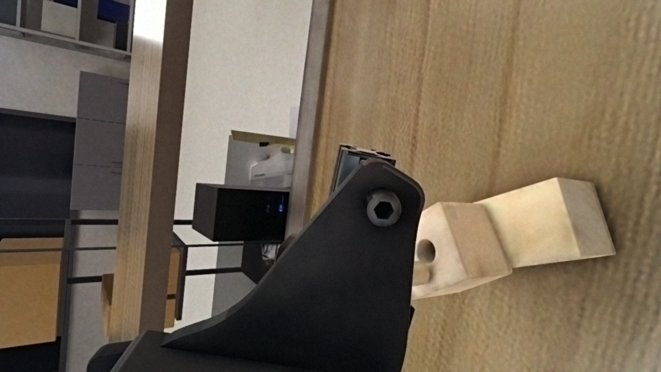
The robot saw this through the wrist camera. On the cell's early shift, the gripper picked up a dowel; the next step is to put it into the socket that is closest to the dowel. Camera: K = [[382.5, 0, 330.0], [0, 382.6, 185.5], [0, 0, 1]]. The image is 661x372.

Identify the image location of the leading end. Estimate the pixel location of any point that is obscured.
(420, 272)
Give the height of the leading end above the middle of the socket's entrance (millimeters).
2 mm
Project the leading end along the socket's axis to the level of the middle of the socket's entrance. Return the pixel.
(423, 272)
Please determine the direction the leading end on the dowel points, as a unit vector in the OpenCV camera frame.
[0.83, 0.04, 0.56]
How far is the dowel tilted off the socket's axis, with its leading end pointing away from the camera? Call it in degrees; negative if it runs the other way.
-0.3
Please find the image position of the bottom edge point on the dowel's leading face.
(422, 285)
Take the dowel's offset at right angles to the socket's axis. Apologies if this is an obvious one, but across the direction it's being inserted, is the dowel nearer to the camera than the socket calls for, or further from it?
further
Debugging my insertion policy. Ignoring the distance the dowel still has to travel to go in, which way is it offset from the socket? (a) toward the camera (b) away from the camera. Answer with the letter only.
b
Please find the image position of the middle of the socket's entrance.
(425, 251)
